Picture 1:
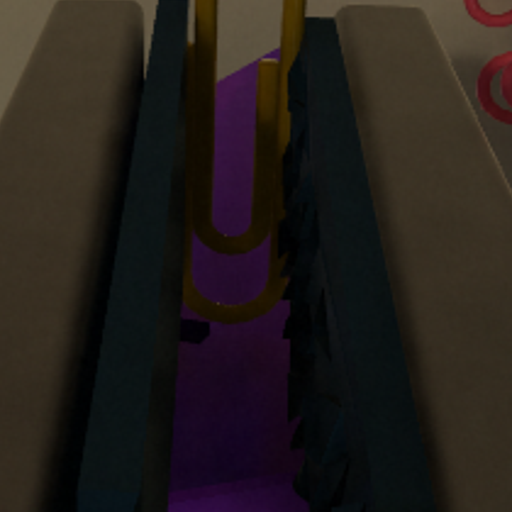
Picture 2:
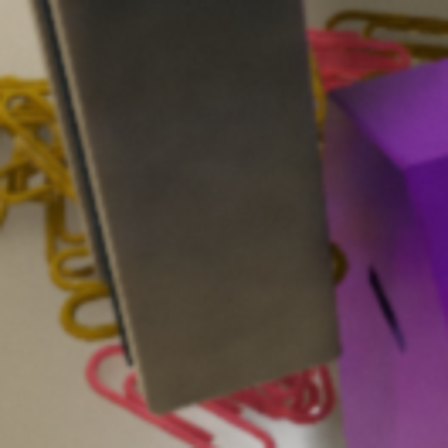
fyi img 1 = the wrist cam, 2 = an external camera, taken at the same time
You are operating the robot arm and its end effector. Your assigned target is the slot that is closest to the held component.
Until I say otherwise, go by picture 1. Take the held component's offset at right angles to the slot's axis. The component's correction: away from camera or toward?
Away from the camera.
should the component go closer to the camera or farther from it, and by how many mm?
farther from the camera, 2.8 mm
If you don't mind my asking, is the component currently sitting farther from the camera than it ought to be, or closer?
closer
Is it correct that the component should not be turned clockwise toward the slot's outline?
No
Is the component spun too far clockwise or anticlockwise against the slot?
anticlockwise
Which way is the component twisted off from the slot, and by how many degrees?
Counterclockwise, 11°
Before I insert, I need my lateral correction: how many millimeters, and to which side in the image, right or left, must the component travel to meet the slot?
6.2 mm, left
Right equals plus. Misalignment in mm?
6.2 mm
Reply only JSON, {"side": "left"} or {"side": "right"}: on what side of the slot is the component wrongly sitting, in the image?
{"side": "right"}
